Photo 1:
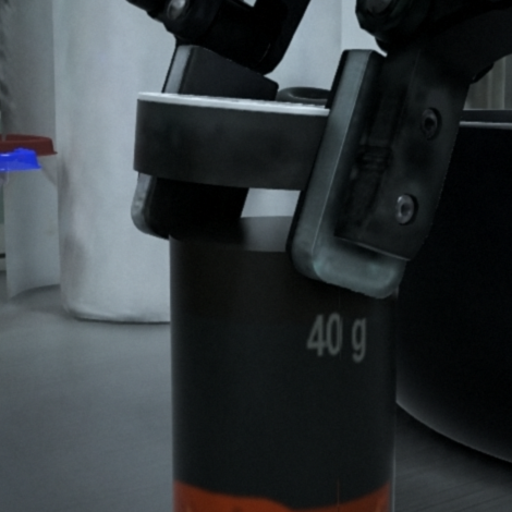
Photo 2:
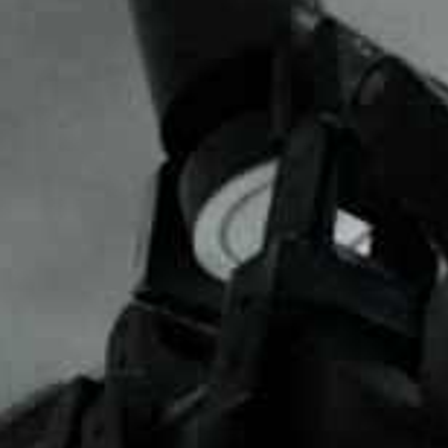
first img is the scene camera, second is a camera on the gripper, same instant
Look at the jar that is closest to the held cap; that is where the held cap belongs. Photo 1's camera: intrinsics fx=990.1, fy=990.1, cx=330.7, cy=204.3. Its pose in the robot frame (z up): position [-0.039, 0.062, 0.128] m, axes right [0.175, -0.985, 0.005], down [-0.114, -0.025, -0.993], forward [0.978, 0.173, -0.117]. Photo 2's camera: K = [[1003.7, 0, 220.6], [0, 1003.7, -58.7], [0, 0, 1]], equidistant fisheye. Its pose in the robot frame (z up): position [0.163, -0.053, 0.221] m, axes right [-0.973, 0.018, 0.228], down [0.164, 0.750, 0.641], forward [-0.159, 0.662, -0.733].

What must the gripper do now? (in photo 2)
Swing the held cap's tail end 4° away from the camera, pivoting on its leading end. Shift the held cap 1 mm left and 6 mm toward the camera. Then slide it straight on.
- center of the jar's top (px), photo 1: (284, 230)
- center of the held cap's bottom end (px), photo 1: (251, 176)
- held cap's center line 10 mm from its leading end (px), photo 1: (255, 119)
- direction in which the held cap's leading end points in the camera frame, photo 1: [-0.08, 0.99, 0.11]
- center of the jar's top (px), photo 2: (262, 118)
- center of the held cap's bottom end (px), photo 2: (283, 172)
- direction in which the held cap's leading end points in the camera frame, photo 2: [-0.21, -0.59, 0.78]
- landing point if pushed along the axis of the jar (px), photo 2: (270, 134)
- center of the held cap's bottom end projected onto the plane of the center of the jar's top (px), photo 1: (251, 231)
